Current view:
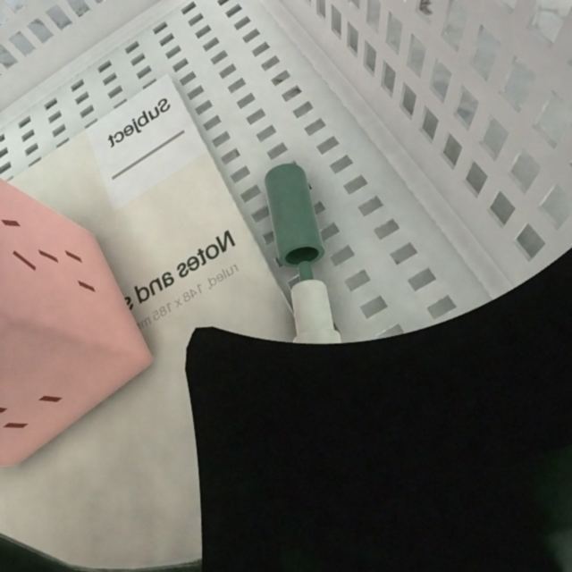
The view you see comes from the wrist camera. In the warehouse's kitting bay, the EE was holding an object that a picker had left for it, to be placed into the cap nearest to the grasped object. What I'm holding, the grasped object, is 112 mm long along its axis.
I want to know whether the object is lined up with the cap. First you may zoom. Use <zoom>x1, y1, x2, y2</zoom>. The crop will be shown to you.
<zoom>200, 210, 370, 380</zoom>
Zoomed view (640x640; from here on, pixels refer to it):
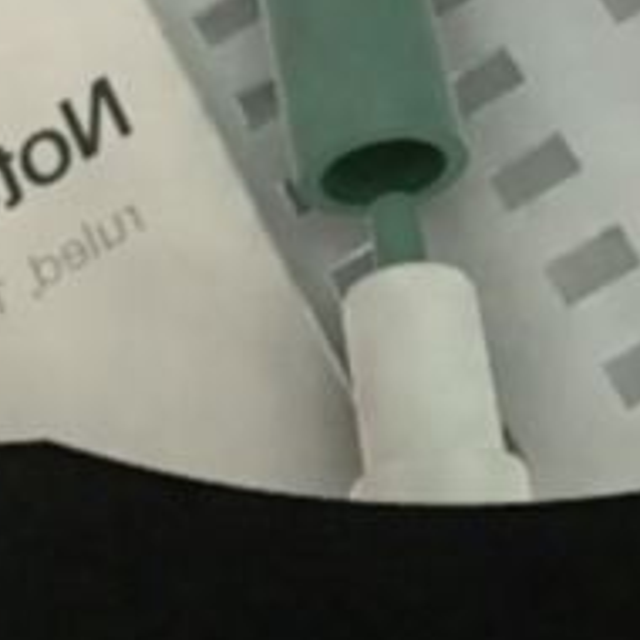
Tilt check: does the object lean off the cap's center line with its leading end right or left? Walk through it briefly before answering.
Leading end at (391, 197)
20 mm back along its center line: (431, 440)
If it were straight, that would be at (445, 442)
The difference has a component of 13.5 px left
At about 14.19 px/mm, that's 13.5 / 14.19 = 1.0 mm
Its tail end leans asin(1.0 / 20) = 3° that way, so its leading end points right
Final answer: Right
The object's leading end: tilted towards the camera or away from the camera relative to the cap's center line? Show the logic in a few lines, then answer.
If it were straight, the object would be seen about 63° from end-on
It's seen about 60° from end-on
Its tail end leans 63 - 60 = 3° towards the camera, so its leading end points away from the camera
Final answer: Away
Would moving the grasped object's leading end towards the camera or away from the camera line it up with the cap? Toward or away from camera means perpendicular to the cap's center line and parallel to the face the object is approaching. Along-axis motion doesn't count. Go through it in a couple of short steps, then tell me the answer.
Leading end at (391, 197), cap at (383, 173)
Gap along the axis ≈ 3.4 mm
Pushed straight in, it lands at (383, 158)
Its miss has a component of 14.1 px towards the camera
Scale that way ≈ 6.19 px/mm
Offset = 14.1 / 6.19 = 2.3 mm
Final answer: Away
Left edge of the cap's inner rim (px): (319, 187)
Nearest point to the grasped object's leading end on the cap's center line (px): (392, 211)
